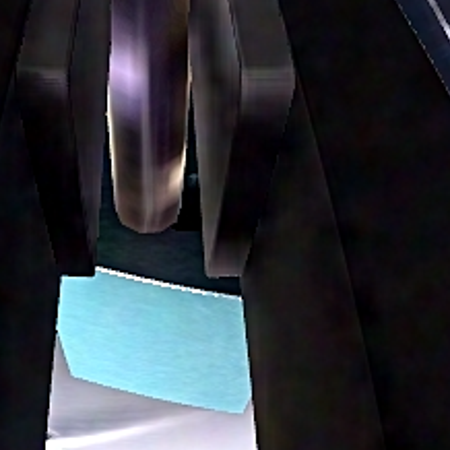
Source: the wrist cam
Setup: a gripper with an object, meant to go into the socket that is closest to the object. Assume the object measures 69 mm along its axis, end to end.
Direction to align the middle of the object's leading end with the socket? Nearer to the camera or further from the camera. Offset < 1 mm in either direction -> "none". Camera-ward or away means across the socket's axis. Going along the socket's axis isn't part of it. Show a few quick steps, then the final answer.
Leading end at [148, 208], socket at [188, 200]
Gap along the axis ≈ 1.3 mm
Pushed straight in, it lands at [148, 212]
Its miss has a component of 13.3 px nearer to the camera
Scale that way ≈ 4.65 px/mm
Offset = 13.3 / 4.65 = 2.9 mm
Final answer: further
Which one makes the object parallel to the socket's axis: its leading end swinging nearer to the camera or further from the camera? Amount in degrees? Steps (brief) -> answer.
If it were straight, the object would be seen about 36° from end-on
It's seen about 38° from end-on
Its rear end leans 38 - 36 = 2° further from the camera, so its leading end points nearer to the camera
Final answer: 2 deg further
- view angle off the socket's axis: 36 deg
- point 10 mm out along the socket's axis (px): [191, 164]
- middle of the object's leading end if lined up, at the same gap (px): [188, 196]
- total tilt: 2 deg
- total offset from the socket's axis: 7.1 mm
